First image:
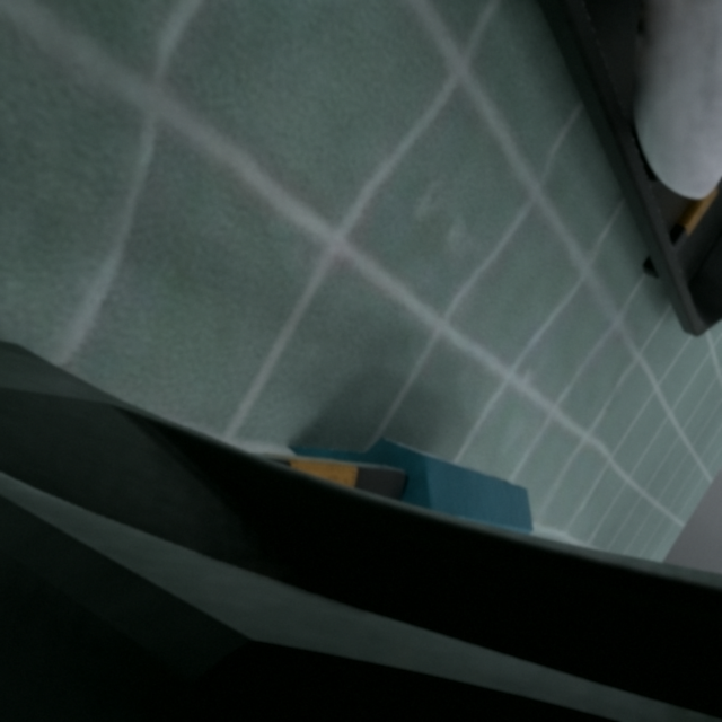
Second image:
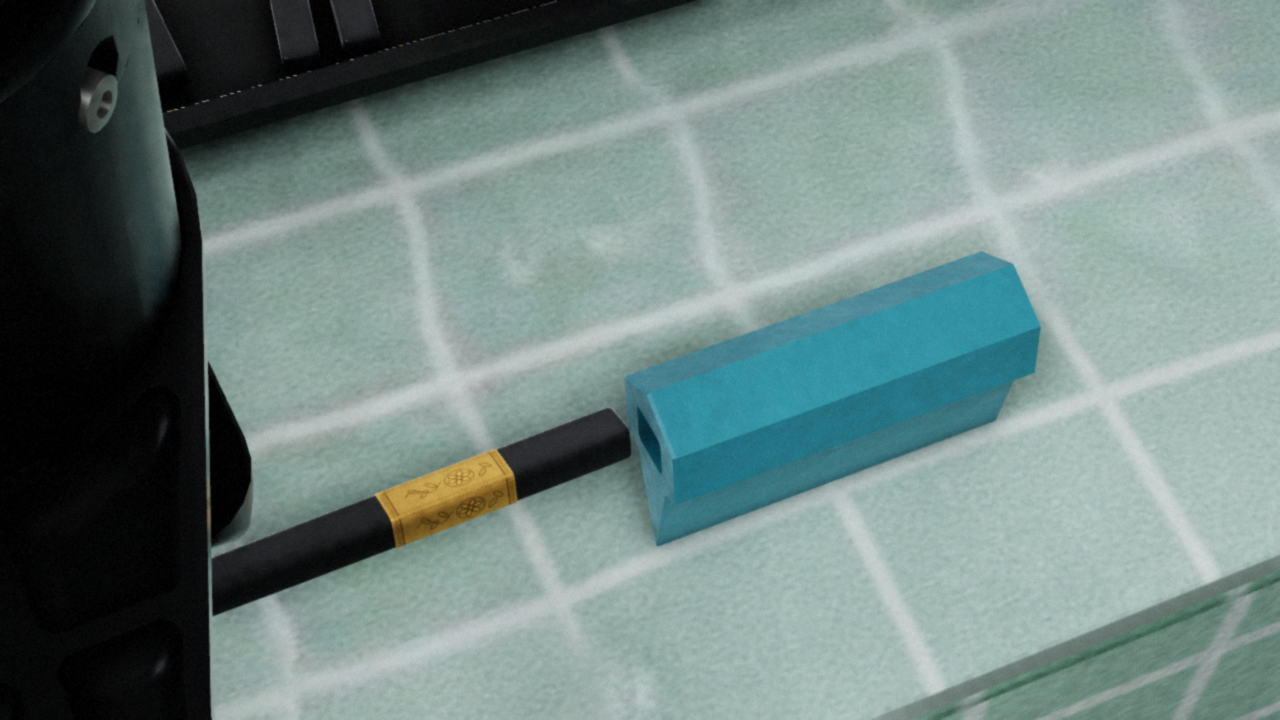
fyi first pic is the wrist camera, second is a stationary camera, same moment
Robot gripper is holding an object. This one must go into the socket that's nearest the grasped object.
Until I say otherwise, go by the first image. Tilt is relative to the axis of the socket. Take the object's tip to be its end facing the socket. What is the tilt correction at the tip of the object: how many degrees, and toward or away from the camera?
2° toward the camera
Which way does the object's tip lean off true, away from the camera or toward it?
Away
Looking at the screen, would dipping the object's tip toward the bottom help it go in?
Yes
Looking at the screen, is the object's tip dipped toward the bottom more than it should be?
No
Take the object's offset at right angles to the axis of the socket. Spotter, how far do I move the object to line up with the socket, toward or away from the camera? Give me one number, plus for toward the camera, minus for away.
-3 mm
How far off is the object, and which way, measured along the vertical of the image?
1 mm toward the top
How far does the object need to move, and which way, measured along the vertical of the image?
1 mm toward the bottom
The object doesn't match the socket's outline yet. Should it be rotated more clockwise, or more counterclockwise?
It should be rotated more clockwise.
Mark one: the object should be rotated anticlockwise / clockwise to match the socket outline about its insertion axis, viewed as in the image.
clockwise
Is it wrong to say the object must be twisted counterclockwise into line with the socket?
Yes
